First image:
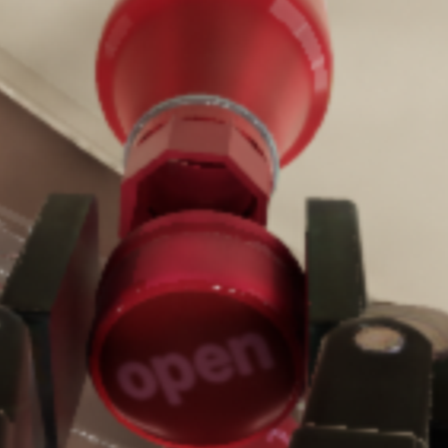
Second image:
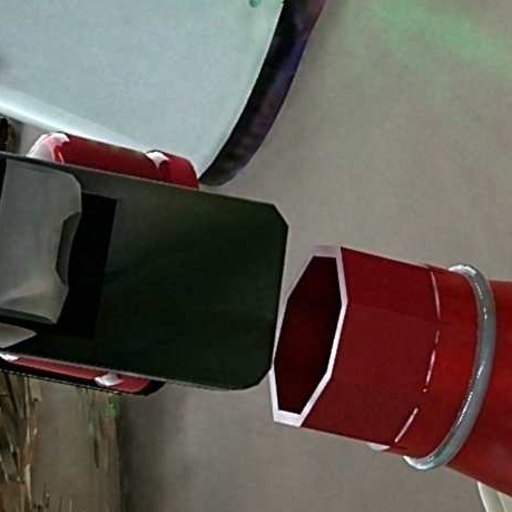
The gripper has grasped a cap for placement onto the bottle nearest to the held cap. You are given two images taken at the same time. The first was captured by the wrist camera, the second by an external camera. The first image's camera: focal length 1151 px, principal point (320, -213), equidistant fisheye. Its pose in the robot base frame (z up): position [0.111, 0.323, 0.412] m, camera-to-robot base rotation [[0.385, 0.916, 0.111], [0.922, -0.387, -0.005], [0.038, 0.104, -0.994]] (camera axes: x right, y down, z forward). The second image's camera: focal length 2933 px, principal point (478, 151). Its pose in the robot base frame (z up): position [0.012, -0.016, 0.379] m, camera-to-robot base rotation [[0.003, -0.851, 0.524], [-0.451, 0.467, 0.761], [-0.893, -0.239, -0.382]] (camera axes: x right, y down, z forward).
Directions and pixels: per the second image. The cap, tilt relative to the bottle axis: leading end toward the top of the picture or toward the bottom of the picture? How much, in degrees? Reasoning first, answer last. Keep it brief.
Leading end at (155, 273)
10 mm back along its center line: (77, 256)
If it were straight, that would be at (78, 255)
The difference has a component of 1.5 px toward the bottom of the picture
At about 8.34 px/mm, that's 1.5 / 8.34 = 0.2 mm
Its rear end leans asin(0.2 / 10) = 1° that way, so its leading end points toward the top of the picture
Answer: 1 degree up
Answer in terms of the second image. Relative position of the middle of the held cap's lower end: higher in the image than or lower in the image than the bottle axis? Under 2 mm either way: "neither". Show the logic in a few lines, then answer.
Leading end at (155, 273), bottle at (306, 334)
Gap along the axis ≈ 19.7 mm
Pushed straight on, it lands at (304, 309)
Its miss has a component of 23.8 px toward the top of the picture
Scale that way ≈ 8.12 px/mm
Offset = 23.8 / 8.12 = 2.9 mm
Answer: higher
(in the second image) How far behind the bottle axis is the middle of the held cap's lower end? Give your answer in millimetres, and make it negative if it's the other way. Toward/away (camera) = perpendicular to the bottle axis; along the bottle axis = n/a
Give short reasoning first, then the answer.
The second image: leading end at (155, 273), bottle at (306, 334)
The first image: leading end at (204, 303), bottle at (192, 217)
Let g be the gap along the axis, d the offset away from the second image's camera, and s the offset downward in the second image
s ≈ -2.9 mm
In the second image it looks 19.6 mm out along the axis: 0.94 g + 0.34 d = 19.6
In the first image it looks 3.1 mm across the axis (right is positive): 1.0 d - 0.03 s = 3.1
Solving: g = 19.8 mm, d = 3.0 mm
Answer: 3.0
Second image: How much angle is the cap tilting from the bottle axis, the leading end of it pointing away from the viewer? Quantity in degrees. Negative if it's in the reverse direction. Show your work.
Leading end at (155, 273)
10 mm back along its center line: (77, 256)
If it were straight, that would be at (78, 255)
The difference has a component of 0.1 px toward the viewer
At about 2.23 px/mm, that's 0.1 / 2.23 = 0.0 mm
Its rear end leans asin(0.0 / 10) = 0° that way
Answer: 0
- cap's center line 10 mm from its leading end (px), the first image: (199, 340)
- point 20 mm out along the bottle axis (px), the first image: (183, 283)
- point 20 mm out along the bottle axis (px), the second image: (155, 298)
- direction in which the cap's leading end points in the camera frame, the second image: [0.90, 0.22, 0.39]
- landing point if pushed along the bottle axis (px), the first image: (211, 236)
